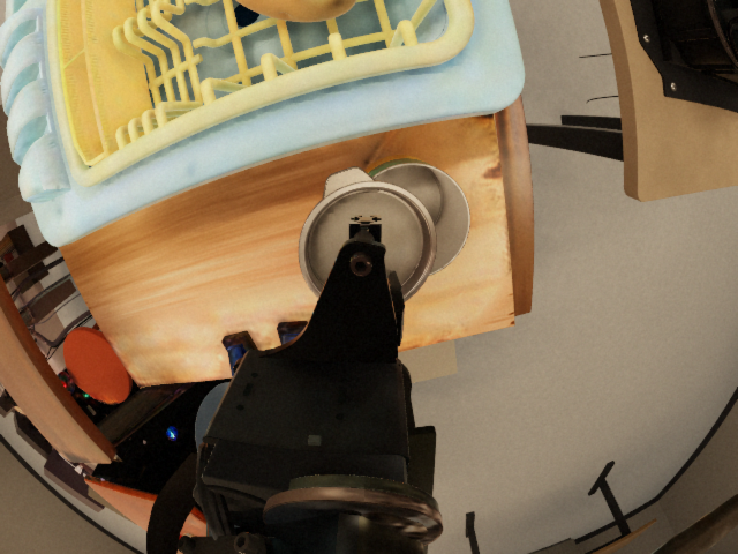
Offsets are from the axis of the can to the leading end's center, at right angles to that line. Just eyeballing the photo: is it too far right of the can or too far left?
It's too far left.
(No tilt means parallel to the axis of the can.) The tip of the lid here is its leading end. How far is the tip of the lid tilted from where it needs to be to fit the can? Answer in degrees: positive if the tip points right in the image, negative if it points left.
-9.8°
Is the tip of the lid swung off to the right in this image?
No.
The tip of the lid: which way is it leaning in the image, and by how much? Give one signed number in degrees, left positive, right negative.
9.8°
